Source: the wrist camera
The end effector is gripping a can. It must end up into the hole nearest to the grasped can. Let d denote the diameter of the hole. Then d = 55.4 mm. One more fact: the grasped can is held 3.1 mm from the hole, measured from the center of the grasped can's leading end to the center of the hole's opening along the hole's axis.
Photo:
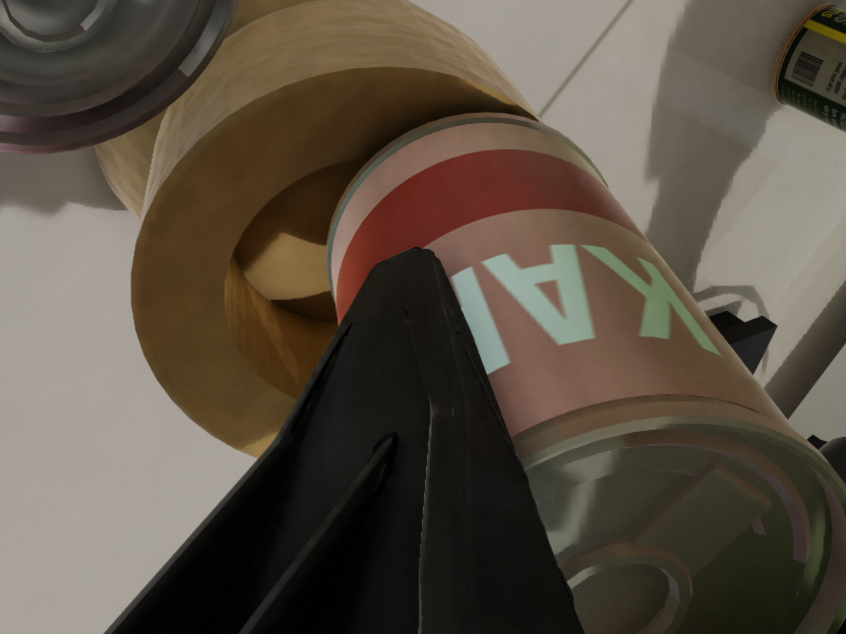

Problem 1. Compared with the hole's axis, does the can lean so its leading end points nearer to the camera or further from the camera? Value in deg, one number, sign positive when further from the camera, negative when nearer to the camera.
+1

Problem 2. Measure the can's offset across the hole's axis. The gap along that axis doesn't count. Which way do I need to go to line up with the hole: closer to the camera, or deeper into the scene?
Deeper into the scene.

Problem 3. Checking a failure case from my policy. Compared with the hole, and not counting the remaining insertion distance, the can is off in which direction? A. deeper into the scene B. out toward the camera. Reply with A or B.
B

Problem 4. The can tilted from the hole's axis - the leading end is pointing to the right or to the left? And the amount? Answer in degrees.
1° right

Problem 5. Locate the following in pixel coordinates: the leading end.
(473, 248)

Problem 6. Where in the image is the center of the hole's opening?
(376, 291)

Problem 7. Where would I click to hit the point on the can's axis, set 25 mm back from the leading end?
(505, 324)

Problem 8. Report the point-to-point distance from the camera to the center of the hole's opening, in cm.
17.7 cm

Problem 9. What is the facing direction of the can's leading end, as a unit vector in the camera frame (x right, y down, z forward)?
[-0.18, -0.41, 0.89]

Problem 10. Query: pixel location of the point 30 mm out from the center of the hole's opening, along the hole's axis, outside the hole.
(402, 392)

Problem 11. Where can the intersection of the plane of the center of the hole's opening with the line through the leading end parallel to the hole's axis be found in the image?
(469, 240)
